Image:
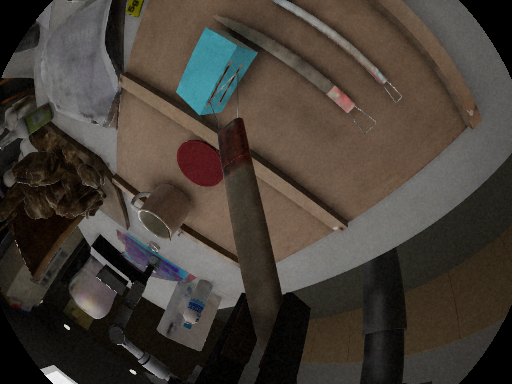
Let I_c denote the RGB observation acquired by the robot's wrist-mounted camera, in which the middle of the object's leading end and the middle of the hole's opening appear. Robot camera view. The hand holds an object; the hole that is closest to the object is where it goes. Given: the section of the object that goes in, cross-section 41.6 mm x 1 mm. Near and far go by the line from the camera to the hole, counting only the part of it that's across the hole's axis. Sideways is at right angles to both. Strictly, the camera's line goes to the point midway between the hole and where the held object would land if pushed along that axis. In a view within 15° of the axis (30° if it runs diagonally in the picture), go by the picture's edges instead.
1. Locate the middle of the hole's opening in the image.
(218, 84)
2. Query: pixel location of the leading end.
(222, 86)
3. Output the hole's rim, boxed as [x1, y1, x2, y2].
[208, 65, 229, 103]
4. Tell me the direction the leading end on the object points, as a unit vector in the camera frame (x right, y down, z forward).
[-0.21, -0.94, 0.27]
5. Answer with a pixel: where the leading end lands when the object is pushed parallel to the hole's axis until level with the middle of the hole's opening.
(217, 82)
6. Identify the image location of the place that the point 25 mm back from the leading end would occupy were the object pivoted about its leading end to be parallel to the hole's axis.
(240, 102)
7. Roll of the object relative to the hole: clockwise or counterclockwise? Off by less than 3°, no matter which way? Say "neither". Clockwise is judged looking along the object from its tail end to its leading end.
clockwise
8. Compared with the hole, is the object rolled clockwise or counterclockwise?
clockwise
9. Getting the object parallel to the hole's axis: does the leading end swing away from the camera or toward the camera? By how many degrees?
toward, 21.7°
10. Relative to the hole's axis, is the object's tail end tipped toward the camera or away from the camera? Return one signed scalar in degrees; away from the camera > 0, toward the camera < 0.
-21.7
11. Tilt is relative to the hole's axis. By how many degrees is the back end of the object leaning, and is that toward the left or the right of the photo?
24.6°, toward the left.
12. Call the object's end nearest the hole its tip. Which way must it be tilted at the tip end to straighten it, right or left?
left
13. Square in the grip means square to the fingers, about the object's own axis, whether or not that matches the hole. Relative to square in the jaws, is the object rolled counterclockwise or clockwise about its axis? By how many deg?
counterclockwise, 3.0°
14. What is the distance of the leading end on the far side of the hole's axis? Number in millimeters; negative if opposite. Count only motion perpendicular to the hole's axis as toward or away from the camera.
-3.0
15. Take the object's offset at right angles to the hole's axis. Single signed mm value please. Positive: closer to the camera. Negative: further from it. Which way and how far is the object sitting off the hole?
3.0
